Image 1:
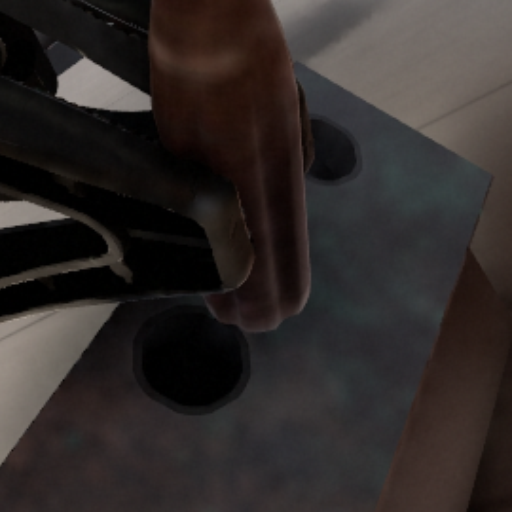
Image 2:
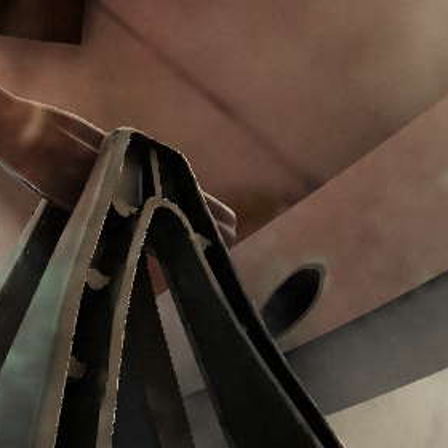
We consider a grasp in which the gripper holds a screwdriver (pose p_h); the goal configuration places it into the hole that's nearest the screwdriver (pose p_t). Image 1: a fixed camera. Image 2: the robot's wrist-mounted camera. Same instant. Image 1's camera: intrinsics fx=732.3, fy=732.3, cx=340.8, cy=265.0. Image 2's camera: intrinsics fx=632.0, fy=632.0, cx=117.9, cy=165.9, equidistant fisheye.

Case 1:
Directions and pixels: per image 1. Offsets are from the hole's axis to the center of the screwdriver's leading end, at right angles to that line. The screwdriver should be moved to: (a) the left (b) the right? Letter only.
a

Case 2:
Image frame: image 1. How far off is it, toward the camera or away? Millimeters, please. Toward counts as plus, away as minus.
-4.5 mm

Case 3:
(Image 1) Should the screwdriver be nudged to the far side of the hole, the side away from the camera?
No

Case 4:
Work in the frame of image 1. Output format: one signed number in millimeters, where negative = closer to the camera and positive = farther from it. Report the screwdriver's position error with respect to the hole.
4.5

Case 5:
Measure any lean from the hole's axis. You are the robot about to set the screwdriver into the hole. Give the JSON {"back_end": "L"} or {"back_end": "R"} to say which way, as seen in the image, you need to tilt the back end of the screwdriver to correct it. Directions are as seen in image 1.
{"back_end": "R"}

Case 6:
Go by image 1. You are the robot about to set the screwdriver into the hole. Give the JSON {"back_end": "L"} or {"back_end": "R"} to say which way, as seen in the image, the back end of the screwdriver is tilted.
{"back_end": "L"}
